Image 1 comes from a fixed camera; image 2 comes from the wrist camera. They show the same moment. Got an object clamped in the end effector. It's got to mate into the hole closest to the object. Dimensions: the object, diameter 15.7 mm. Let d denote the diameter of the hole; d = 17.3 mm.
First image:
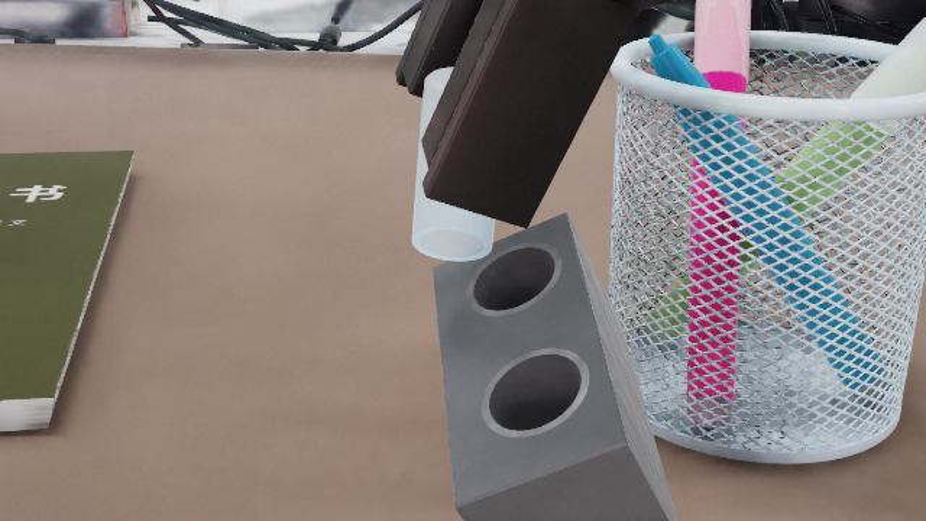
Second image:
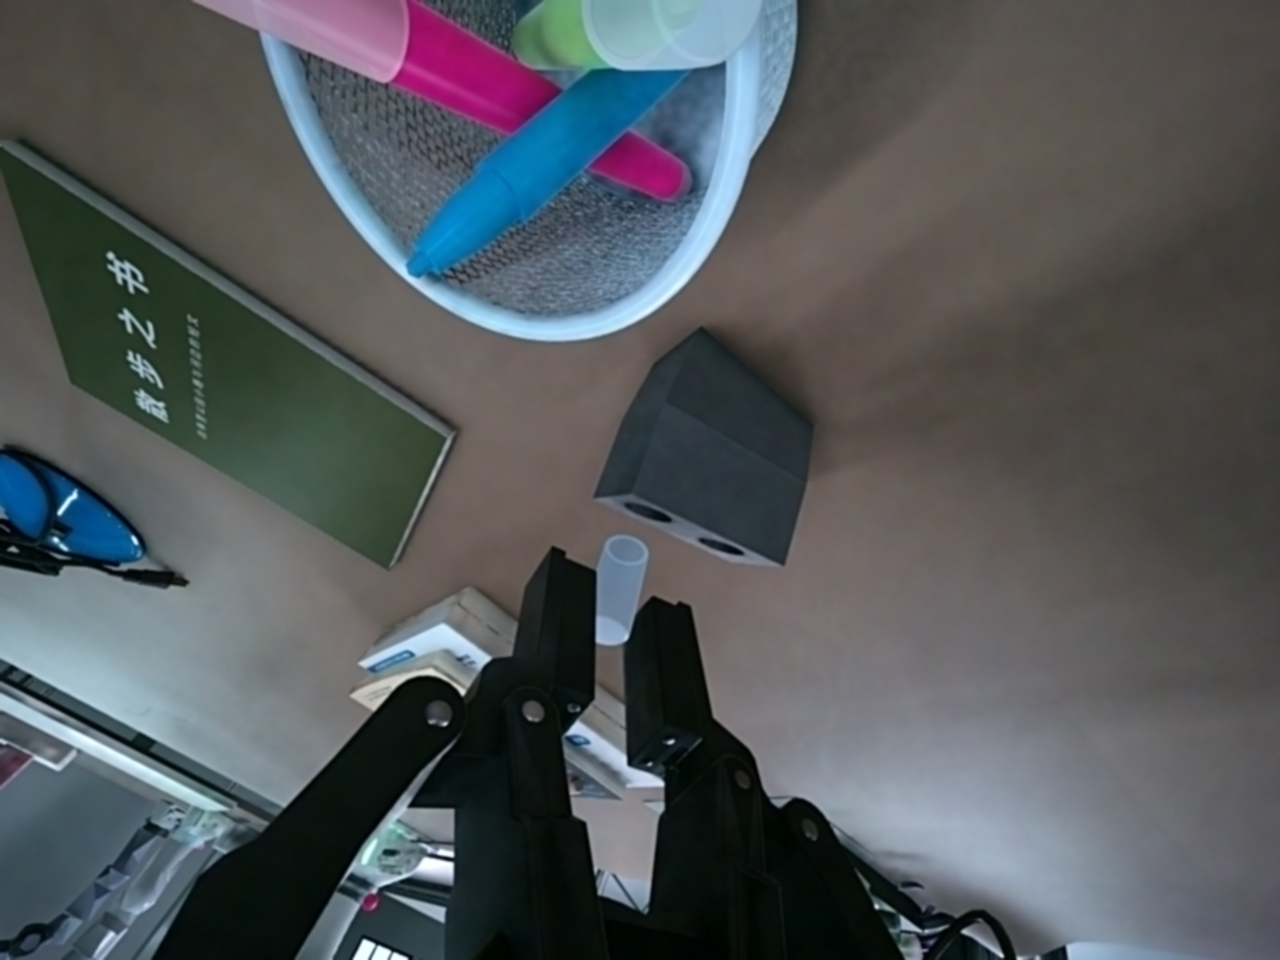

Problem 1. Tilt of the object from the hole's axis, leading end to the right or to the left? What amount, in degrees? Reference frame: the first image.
32° left

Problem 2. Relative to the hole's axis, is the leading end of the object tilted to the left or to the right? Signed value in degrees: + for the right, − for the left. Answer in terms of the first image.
-32

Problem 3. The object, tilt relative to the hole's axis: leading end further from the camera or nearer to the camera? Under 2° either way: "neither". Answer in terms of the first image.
nearer
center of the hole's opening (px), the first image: [513, 278]
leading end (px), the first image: [451, 243]
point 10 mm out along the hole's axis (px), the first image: [493, 241]
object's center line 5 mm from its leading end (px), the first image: [454, 219]
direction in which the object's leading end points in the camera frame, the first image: [-0.09, 0.90, 0.43]
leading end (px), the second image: [626, 550]
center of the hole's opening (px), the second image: [648, 512]
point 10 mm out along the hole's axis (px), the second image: [638, 540]
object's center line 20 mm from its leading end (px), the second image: [613, 597]
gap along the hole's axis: 13.7 mm
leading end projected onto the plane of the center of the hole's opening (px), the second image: [639, 513]
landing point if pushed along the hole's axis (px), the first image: [480, 293]

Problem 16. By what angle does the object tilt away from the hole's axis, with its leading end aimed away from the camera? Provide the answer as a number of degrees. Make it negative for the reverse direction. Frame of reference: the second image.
32

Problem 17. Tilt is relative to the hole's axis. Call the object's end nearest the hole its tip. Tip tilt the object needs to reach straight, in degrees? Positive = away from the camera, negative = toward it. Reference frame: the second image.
-32°
